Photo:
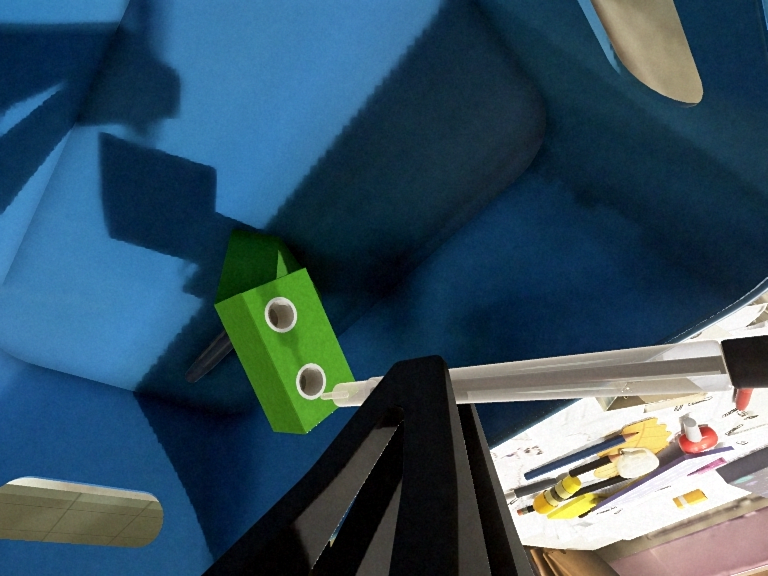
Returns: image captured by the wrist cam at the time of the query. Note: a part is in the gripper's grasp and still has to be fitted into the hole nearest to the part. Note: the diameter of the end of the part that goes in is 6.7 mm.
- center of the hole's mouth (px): (311, 381)
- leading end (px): (321, 396)
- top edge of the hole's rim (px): (311, 366)
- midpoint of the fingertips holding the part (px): (431, 370)
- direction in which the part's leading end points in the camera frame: [-0.75, 0.23, 0.62]
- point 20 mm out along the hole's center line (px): (351, 378)
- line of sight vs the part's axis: 40°
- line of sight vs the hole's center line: 34°
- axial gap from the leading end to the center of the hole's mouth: 3 mm
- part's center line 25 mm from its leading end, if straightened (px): (375, 394)

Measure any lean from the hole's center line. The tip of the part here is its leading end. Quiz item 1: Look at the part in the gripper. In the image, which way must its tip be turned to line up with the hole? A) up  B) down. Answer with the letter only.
A

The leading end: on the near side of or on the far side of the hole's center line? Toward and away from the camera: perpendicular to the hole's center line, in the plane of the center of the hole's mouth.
far side

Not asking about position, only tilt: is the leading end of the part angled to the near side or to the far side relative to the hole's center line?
near side

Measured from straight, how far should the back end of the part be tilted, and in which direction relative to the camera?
4°, toward the camera

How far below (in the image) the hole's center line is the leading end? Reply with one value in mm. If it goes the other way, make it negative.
5

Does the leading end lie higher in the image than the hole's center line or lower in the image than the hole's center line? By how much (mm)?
5 mm lower
